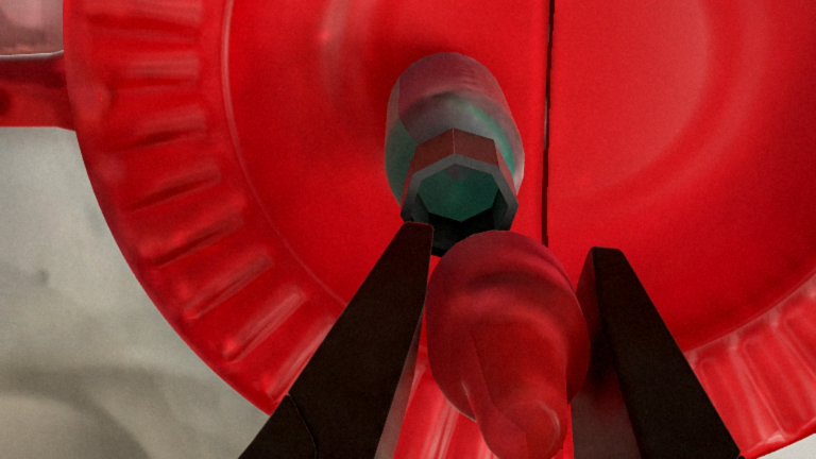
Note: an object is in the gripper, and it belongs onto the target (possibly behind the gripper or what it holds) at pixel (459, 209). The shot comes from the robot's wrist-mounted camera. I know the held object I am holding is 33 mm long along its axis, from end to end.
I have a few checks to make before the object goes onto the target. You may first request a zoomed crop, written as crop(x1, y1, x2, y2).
crop(300, 19, 740, 459)
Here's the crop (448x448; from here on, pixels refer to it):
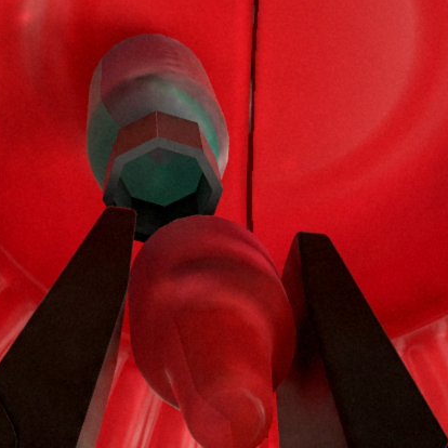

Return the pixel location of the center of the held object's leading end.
(202, 288)

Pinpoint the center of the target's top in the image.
(163, 194)

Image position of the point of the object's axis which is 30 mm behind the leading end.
(216, 401)

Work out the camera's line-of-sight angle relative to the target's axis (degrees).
21°

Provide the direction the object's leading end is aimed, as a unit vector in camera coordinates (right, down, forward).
[0.05, -0.32, 0.95]

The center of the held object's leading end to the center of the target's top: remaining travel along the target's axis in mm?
9 mm

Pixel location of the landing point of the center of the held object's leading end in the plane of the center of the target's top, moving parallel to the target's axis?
(199, 261)

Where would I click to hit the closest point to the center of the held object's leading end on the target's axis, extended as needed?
(164, 217)

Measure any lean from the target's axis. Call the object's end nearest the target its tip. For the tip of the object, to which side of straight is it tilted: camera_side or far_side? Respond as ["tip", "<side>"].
["tip", "far_side"]

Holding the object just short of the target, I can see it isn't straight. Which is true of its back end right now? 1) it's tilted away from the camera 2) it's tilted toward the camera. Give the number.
2

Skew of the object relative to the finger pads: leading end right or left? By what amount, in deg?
Left, 1°

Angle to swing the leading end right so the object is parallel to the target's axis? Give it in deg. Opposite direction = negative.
0

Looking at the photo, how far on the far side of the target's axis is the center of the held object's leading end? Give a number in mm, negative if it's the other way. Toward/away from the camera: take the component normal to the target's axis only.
11

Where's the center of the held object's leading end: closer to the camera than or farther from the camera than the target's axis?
Farther

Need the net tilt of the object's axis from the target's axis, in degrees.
4°
